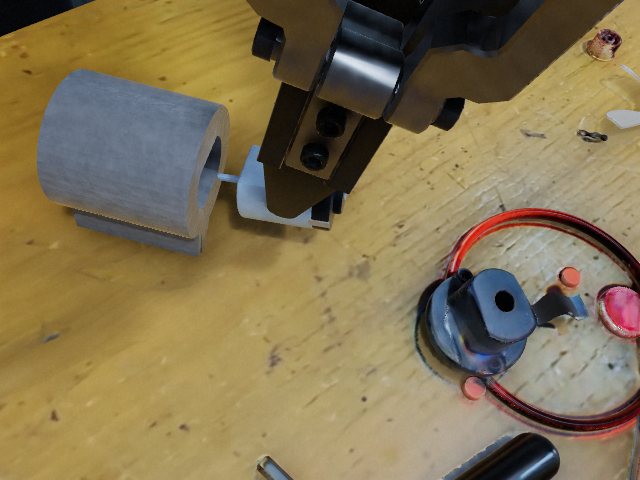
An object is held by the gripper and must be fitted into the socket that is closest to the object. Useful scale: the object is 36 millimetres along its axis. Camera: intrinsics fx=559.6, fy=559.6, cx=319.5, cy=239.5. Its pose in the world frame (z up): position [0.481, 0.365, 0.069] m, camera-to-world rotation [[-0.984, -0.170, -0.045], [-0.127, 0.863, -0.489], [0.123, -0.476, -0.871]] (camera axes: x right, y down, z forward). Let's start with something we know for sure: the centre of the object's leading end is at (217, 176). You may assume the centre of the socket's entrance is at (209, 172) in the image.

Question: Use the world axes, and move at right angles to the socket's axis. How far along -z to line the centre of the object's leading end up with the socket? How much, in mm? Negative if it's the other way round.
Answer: -0.3
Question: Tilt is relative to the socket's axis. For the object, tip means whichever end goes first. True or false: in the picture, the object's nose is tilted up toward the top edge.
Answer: False
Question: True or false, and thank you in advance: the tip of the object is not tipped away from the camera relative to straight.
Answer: False
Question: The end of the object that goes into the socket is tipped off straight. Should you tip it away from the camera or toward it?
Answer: toward
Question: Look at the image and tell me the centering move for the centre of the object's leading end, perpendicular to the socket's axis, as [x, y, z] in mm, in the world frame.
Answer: [0.0, -0.3, 0.3]
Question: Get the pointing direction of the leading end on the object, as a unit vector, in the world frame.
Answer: [0.99, -0.08, -0.15]
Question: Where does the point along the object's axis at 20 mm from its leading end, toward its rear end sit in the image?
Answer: (287, 187)
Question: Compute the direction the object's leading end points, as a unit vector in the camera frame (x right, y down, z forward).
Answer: [-0.98, -0.17, 0.13]
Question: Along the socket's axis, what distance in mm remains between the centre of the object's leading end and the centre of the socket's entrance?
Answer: 2.4 mm
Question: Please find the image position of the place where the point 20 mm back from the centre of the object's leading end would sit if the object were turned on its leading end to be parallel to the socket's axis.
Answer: (287, 194)
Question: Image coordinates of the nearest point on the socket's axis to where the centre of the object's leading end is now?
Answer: (218, 175)
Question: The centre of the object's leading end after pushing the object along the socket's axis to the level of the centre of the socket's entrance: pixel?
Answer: (209, 174)
